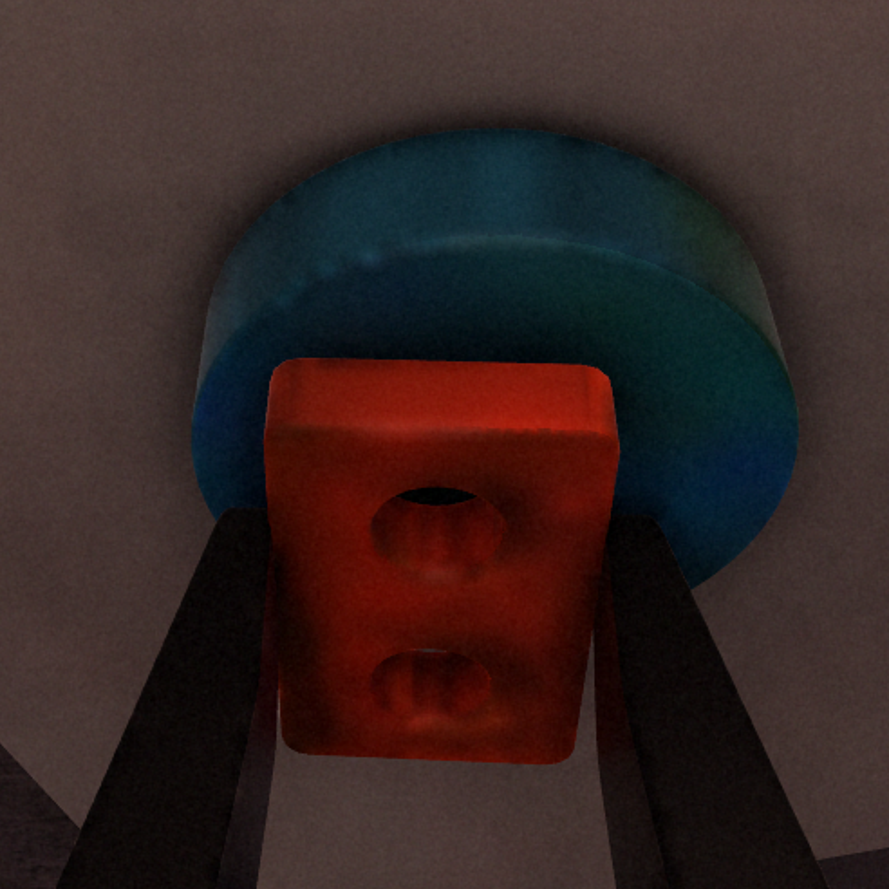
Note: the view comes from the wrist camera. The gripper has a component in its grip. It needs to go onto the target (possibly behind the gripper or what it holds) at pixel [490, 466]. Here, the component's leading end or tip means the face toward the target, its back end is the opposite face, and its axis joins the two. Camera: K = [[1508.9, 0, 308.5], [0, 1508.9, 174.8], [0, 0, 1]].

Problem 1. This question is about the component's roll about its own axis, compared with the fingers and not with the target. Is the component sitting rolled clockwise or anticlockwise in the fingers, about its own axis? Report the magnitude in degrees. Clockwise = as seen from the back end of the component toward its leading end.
1° clockwise
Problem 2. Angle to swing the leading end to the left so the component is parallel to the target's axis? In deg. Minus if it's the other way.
+1
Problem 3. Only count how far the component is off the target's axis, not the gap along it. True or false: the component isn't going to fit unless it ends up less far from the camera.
True
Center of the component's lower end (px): (432, 542)
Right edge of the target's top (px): (802, 458)
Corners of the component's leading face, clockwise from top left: (269, 352), (614, 361), (566, 697), (287, 686)
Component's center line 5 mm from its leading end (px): (433, 591)
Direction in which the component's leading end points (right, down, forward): [0.06, -0.62, 0.79]
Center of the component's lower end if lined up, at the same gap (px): (494, 520)
